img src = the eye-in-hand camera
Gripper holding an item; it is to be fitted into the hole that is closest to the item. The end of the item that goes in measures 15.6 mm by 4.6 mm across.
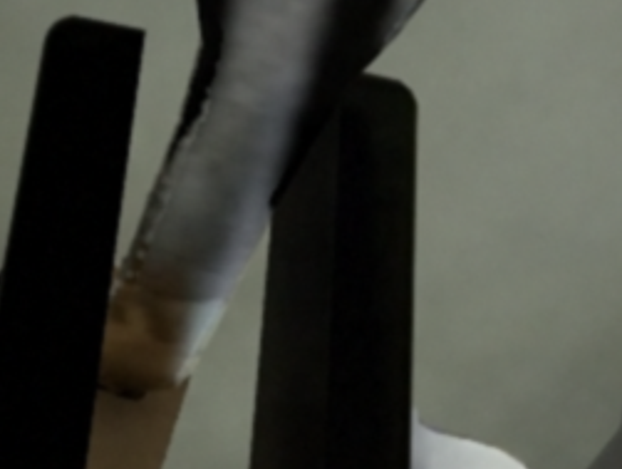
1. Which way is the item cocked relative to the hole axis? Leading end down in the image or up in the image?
up
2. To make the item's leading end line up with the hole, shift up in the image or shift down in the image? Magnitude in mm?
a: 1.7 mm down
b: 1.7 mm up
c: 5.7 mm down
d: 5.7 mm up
b
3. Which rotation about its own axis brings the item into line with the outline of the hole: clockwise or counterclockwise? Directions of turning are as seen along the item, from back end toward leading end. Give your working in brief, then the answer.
Across its leading end, its midline runs from (108, 377) to (154, 386)
Matched to the hole, that would run from (109, 374) to (153, 389)
So it's rolled about 8° counterclockwise
Final answer: clockwise
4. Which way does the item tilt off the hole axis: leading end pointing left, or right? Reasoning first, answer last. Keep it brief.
Leading end at (131, 381)
50 mm back along its center line: (167, 298)
If it were straight, that would be at (239, 295)
The difference has a component of 69.8 px left
At about 7.48 px/mm, that's 69.8 / 7.48 = 9.3 mm
Its back end leans asin(9.3 / 50) = 11° that way, so its leading end points right
Final answer: right
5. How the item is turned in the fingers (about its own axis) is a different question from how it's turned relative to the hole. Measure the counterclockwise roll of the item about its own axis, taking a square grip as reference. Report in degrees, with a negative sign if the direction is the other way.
-2
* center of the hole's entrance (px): (101, 370)
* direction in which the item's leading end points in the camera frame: [-0.25, 0.31, 0.92]
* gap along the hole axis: 1.1 mm
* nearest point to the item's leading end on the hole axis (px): (102, 369)
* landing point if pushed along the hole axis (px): (129, 383)
